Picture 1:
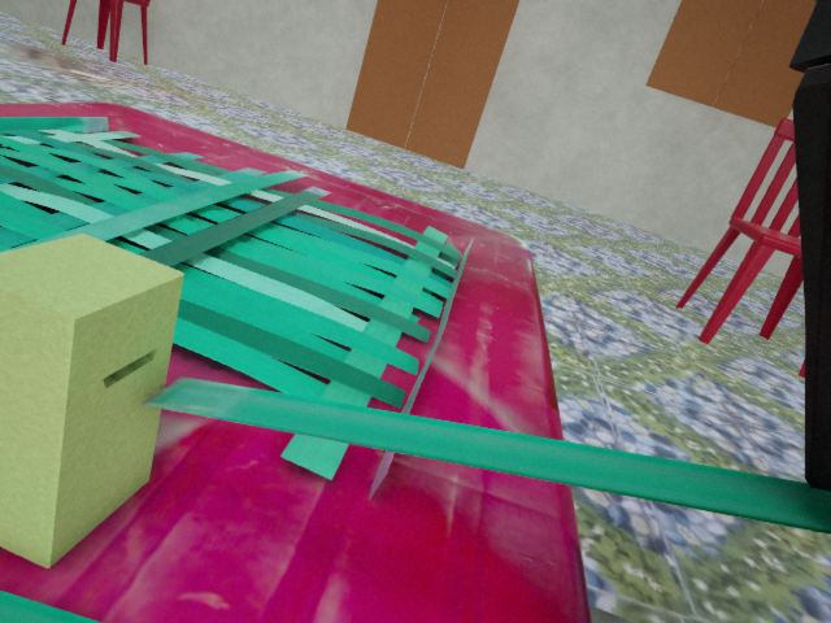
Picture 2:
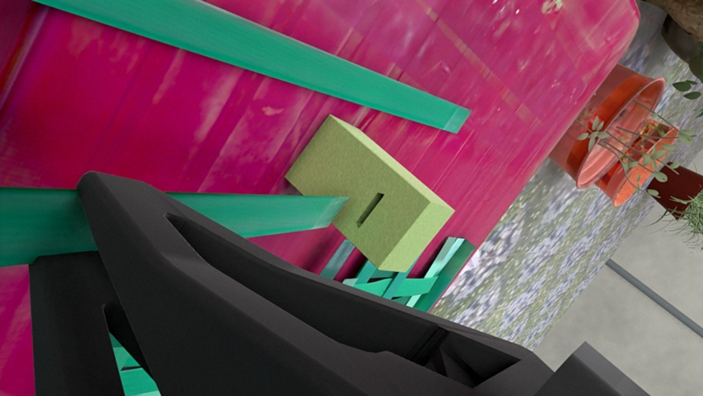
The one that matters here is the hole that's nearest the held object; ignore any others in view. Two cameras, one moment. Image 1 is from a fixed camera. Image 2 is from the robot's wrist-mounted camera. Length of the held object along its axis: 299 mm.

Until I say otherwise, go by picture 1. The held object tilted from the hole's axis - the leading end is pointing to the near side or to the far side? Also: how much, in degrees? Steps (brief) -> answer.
If it were straight, the held object would be seen about 65° from end-on
It's seen about 55° from end-on
Its rear end leans 65 - 55 = 10° to the near side, so its leading end points to the far side
So: far side, 10 degrees

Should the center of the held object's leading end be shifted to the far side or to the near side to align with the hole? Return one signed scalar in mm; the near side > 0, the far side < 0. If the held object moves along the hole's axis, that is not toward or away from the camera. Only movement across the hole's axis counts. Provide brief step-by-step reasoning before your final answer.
Picture 1: leading end at x=160, y=390, hole at x=131, y=368
Picture 2: leading end at x=338, y=211, hole at x=369, y=209
Let g be the gap along the axis, d the offset away from picture 1's camera, and s the offset downward in picture 1
s ≈ 2.0 mm
In picture 1 it looks 7.9 mm out along the axis: 0.88 g + 0.47 d = 7.9
In picture 2 it looks 11.3 mm out along the axis: 0.47 g + 0.77 d + 0.43 s = 11.3
Solving: g = 2.6 mm, d = 12.0 mm
So: 12.0

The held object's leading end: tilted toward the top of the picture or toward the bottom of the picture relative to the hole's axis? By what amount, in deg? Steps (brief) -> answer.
Leading end at x=160, y=390
50 mm back along its center line: x=362, y=426
If it were straight, that would be at x=356, y=472
The difference has a component of 42.9 px toward the top of the picture
At about 4.68 px/mm, that's 42.9 / 4.68 = 9.2 mm
Its rear end leans asin(9.2 / 50) = 11° that way, so its leading end points toward the bottom of the picture
So: down, 11 degrees

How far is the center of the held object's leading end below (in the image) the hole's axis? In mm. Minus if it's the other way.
2.0
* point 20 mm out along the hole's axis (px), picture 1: x=213, y=402
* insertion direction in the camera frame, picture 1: [-0.93, -0.35, 0.11]
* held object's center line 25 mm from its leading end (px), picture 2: x=318, y=212
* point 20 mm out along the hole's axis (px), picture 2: x=344, y=202
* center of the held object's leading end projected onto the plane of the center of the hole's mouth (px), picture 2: x=342, y=212
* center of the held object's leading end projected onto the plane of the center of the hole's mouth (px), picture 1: x=150, y=386

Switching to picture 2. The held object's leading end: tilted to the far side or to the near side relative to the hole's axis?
far side

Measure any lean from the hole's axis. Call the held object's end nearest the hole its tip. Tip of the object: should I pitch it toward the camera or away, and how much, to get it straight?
Toward, 14°
